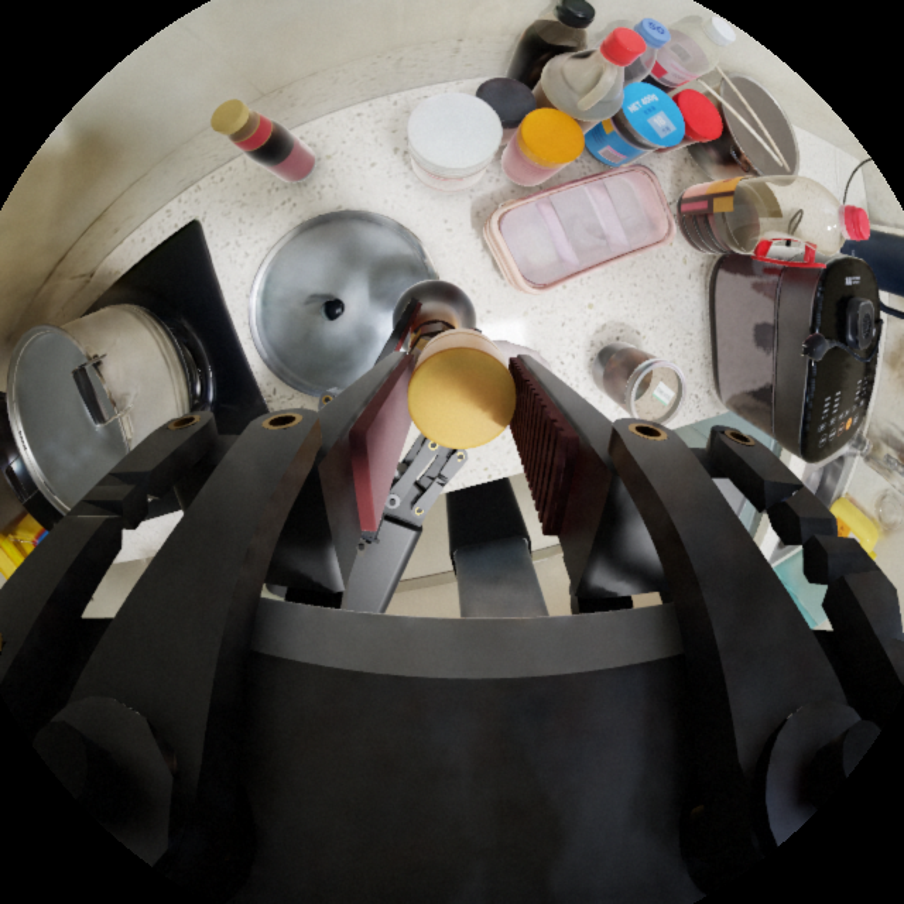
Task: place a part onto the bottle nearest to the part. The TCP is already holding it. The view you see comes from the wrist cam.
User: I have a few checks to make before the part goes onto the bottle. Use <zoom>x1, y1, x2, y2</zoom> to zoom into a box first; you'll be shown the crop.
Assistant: <zoom>370, 290, 550, 470</zoom>
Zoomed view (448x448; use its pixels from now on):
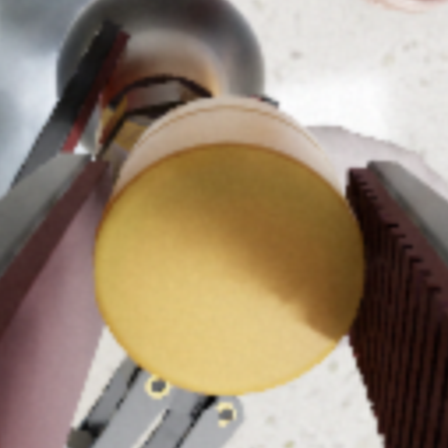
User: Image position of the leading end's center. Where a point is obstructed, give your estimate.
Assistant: (227, 199)
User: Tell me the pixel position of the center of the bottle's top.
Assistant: (165, 168)
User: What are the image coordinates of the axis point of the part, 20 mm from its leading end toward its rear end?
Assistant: (228, 244)
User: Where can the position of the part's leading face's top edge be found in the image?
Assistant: (228, 94)
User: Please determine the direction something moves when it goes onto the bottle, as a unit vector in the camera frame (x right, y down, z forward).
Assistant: [-0.06, -0.47, 0.88]
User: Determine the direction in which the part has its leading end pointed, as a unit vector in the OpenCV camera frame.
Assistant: [0.02, -0.51, 0.86]
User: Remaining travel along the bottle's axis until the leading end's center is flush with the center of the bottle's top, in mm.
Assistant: Hard to tell when looking along the axis: roughly 27 to 46 mm. A side view would help.
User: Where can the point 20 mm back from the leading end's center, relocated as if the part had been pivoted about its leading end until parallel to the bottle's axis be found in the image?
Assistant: (240, 237)
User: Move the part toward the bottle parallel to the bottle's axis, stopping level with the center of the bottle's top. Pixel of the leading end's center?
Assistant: (211, 147)
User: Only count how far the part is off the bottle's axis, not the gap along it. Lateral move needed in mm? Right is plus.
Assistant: -9.0 mm
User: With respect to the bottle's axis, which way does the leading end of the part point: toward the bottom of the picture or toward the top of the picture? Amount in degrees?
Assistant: 3° up
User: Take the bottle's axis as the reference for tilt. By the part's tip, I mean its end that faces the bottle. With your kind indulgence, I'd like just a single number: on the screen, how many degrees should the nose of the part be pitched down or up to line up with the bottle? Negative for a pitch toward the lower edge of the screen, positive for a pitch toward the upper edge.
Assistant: -3°
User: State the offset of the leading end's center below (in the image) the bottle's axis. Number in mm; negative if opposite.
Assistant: -4.1
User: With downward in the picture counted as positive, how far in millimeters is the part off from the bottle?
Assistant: -4.1 mm
